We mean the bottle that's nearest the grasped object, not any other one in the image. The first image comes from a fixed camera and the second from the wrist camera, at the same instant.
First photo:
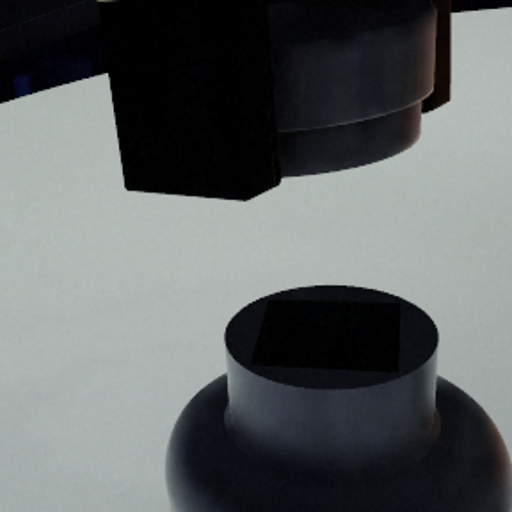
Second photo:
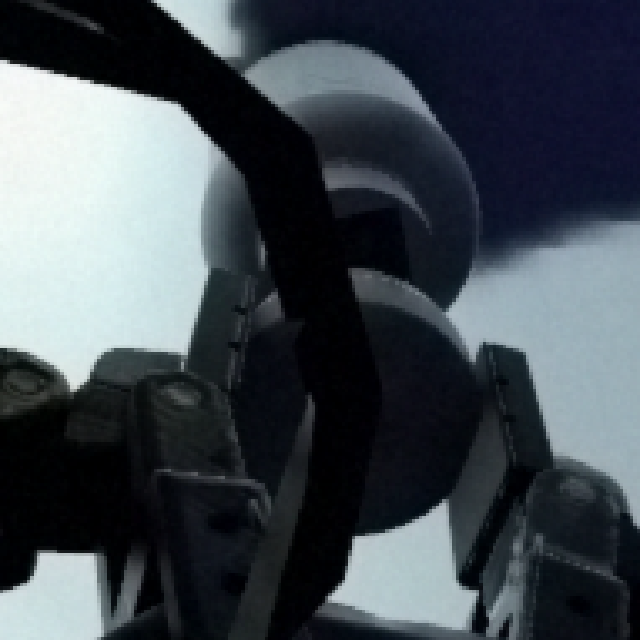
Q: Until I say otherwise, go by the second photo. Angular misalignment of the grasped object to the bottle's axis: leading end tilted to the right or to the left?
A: right
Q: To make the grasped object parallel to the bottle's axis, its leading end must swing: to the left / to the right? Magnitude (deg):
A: left, 3°
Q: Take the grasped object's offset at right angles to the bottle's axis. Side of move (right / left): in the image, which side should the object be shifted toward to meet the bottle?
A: Right
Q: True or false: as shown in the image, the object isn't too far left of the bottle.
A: False
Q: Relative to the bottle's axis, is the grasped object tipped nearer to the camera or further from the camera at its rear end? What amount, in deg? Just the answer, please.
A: 0°
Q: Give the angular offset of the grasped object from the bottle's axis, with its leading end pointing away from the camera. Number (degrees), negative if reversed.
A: 0
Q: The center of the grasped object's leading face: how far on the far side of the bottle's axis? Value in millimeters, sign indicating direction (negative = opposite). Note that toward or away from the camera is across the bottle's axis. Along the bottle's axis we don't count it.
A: 6
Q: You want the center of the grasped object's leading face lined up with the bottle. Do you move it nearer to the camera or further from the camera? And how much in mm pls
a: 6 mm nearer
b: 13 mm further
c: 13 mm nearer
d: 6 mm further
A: a
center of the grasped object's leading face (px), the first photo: (287, 140)
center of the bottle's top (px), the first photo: (327, 332)
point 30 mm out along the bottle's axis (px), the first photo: (325, 149)
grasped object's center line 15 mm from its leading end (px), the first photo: (283, 35)
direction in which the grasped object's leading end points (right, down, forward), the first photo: [0.15, 0.90, 0.41]
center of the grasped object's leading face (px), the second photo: (346, 375)
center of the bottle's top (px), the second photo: (351, 272)
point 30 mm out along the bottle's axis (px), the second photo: (367, 336)
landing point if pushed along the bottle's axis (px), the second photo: (333, 306)
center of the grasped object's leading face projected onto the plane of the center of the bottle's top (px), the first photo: (292, 317)
